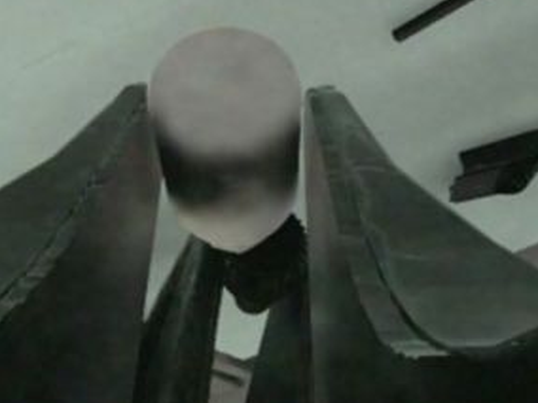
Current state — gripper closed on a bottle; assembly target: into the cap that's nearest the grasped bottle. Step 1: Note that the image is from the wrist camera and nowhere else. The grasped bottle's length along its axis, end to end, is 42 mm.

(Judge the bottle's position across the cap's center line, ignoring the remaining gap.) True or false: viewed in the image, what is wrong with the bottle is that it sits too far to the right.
False
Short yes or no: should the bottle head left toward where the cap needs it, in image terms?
No
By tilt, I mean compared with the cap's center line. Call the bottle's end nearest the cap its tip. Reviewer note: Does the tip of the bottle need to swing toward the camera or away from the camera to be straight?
The tip needs to swing 7° toward the camera.
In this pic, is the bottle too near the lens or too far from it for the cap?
Too near
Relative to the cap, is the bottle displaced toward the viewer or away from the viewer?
Toward the viewer
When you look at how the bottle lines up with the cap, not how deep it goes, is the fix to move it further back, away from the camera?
Yes
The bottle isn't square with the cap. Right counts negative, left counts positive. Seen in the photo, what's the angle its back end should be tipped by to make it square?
-5°
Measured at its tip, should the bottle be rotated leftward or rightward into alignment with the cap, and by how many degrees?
Leftward, 5°
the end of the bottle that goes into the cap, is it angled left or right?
right
